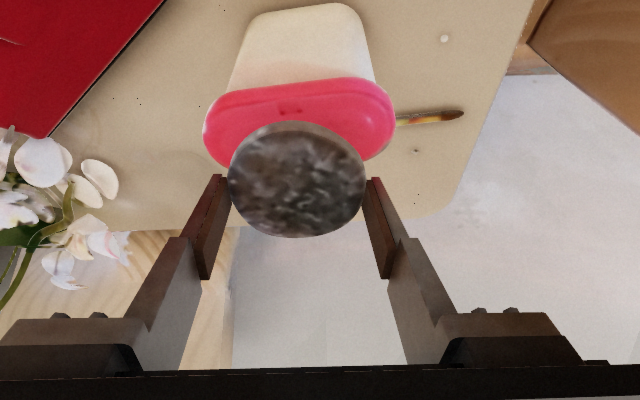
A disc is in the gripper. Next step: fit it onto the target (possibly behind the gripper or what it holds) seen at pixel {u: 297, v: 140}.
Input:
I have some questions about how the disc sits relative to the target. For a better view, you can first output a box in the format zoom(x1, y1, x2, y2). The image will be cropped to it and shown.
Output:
zoom(130, 20, 460, 350)
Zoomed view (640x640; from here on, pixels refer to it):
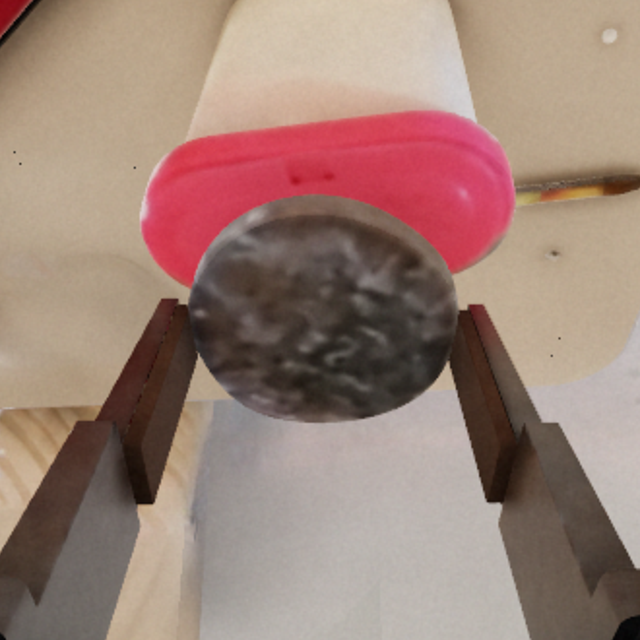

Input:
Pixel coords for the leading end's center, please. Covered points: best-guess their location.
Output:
(322, 314)

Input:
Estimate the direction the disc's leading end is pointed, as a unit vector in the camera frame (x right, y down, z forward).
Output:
[-0.04, -0.71, 0.71]

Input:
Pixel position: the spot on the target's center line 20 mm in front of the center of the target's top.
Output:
(321, 285)

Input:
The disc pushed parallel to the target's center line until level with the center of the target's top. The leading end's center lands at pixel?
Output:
(326, 232)

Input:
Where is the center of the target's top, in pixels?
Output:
(324, 232)

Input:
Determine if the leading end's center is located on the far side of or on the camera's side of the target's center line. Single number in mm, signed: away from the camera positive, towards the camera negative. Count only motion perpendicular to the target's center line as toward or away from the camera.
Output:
0

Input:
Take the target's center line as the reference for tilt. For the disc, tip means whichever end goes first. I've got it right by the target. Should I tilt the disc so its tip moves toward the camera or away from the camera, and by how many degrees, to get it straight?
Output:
Tip toward the camera, 6.5°

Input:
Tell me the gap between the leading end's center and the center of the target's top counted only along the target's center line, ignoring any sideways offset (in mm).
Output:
30 mm

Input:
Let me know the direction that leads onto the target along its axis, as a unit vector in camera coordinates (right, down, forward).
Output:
[-0.01, -0.78, 0.63]
